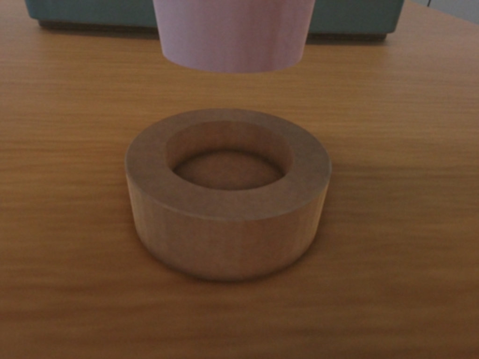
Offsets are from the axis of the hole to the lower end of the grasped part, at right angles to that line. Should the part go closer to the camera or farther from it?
Closer
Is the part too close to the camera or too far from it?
Too far
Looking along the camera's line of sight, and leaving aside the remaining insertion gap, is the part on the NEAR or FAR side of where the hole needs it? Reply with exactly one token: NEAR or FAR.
FAR
